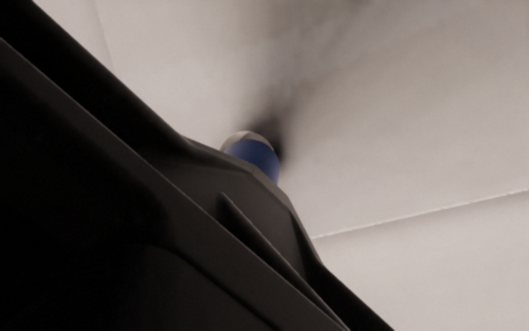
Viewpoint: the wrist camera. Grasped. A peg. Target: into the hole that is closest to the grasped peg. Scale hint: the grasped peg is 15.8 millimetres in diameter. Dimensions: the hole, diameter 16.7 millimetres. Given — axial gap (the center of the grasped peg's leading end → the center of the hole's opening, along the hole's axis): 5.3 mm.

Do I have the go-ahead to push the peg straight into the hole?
No. Tilt the peg's rear end 18° up in the image and 6° away from the camera, pivoting on its leading end. Shift the peg 1.6 mm up in the image and 2.4 mm away from the camera. Then guide it straight in.
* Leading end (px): [250, 167]
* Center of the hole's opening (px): [246, 162]
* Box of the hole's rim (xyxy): [217, 131, 276, 192]
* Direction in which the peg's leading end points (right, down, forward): [0.08, -0.36, 0.93]
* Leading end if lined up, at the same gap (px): [240, 164]
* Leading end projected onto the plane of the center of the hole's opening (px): [256, 165]
